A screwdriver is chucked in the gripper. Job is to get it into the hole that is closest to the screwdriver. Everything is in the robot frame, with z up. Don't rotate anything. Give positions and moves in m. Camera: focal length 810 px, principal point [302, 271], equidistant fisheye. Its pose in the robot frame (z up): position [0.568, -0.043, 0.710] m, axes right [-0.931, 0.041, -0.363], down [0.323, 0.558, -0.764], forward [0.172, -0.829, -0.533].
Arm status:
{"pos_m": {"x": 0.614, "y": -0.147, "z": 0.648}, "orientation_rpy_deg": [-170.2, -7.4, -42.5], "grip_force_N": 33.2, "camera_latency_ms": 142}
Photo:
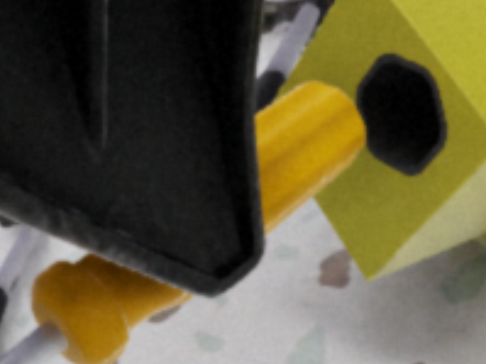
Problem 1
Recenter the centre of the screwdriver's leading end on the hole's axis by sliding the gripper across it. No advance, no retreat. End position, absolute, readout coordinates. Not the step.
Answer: {"x": 0.614, "y": -0.146, "z": 0.646}
